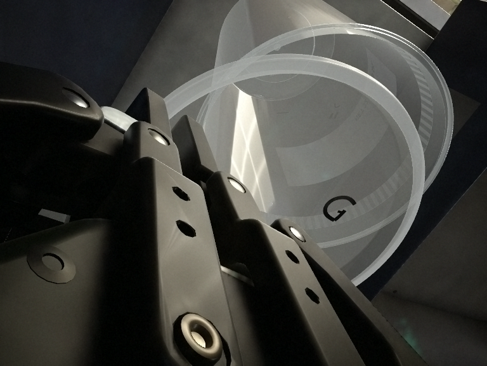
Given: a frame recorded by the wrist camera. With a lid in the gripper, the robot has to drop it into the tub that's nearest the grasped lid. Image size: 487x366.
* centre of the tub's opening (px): (322, 157)
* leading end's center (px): (269, 203)
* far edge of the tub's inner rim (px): (343, 238)
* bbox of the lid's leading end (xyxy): [129, 68, 401, 297]
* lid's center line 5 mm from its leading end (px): (272, 211)
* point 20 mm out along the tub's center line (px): (333, 184)
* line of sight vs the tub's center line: 38°
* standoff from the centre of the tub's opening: 31.4 mm
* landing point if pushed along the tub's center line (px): (259, 157)
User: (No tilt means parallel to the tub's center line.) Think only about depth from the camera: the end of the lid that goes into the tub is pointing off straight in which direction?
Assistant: Away from the camera
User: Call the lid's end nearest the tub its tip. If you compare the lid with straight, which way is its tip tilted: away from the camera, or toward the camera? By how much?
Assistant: Away from the camera, 3 degrees
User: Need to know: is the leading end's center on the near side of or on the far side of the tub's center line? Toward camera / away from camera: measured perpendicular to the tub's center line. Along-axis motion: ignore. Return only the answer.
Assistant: near side
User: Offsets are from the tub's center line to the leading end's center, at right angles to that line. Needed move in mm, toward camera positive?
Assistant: -10.6 mm
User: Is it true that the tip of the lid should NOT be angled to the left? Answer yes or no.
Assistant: yes
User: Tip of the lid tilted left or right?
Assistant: Left
